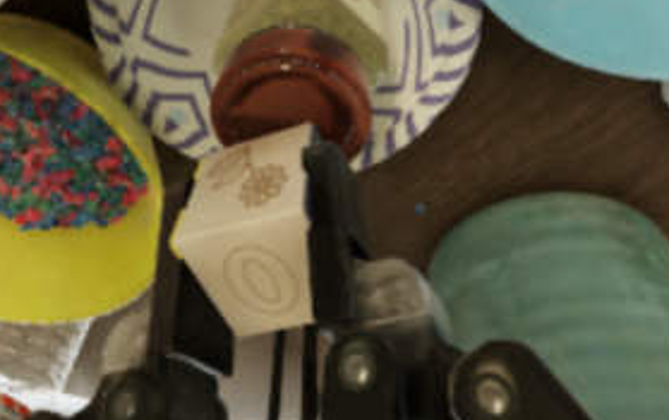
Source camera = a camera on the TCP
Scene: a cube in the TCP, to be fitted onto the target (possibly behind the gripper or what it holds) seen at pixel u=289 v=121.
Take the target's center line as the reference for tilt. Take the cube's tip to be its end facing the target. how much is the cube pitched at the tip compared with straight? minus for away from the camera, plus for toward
-4°
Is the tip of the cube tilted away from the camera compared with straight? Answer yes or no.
yes
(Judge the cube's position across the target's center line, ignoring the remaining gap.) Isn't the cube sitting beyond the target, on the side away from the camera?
Yes
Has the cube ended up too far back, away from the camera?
Yes
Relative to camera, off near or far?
Far
